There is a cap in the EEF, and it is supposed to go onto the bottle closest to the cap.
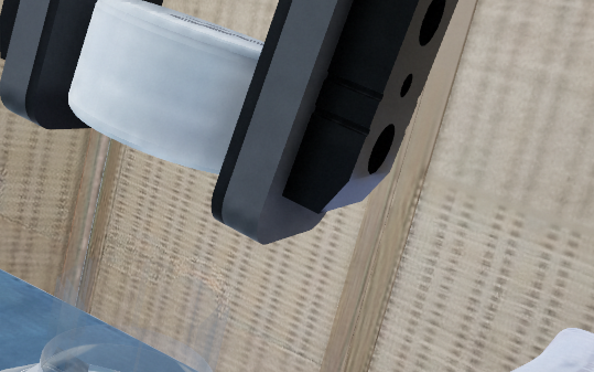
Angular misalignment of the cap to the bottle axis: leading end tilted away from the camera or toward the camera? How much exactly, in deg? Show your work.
Leading end at [173, 139]
10 mm back along its center line: [196, 70]
If it were straight, that would be at [188, 68]
The difference has a component of 0.2 px away from the camera
At about 1.03 px/mm, that's 0.2 / 1.03 = 0.2 mm
Its top leans asin(0.2 / 10) = 1° that way, so its leading end points toward the camera
Answer: toward, 1°

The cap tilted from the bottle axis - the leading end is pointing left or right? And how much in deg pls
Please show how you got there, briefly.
Leading end at [173, 139]
10 mm back along its center line: [196, 70]
If it were straight, that would be at [188, 68]
The difference has a component of 8.8 px right
At about 7.41 px/mm, that's 8.8 / 7.41 = 1.2 mm
Its top leans asin(1.2 / 10) = 7° that way, so its leading end points left
Answer: left, 7°

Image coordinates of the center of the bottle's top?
[144, 291]

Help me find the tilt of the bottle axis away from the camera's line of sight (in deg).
66°

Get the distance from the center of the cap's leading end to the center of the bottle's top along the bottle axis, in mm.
23.1 mm

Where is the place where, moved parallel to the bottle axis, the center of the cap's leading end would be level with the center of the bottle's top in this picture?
[142, 291]

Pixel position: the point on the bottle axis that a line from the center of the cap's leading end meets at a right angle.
[175, 139]
